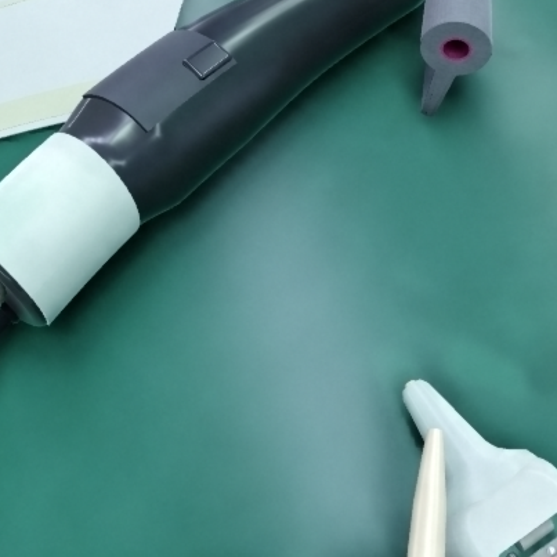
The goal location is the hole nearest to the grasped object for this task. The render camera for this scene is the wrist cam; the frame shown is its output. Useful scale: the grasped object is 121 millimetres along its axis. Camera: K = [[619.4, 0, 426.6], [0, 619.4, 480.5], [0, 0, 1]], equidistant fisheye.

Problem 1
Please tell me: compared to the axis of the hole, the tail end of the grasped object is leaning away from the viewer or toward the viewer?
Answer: away

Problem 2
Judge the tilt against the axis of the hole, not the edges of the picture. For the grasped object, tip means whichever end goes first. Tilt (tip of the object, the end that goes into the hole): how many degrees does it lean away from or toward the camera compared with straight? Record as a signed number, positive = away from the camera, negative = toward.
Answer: -11°

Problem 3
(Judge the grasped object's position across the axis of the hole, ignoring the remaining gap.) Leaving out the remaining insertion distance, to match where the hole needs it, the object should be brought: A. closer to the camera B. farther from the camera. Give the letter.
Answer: B

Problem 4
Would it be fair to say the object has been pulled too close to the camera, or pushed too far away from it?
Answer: pulled

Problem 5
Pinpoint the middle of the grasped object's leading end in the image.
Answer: [435, 429]

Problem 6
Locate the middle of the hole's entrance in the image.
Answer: [456, 49]

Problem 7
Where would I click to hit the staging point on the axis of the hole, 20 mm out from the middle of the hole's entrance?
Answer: [454, 90]

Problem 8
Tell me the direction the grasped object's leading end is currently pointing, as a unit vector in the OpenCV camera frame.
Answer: [0.07, -0.99, 0.07]

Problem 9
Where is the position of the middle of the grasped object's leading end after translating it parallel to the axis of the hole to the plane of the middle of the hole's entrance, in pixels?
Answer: [455, 39]
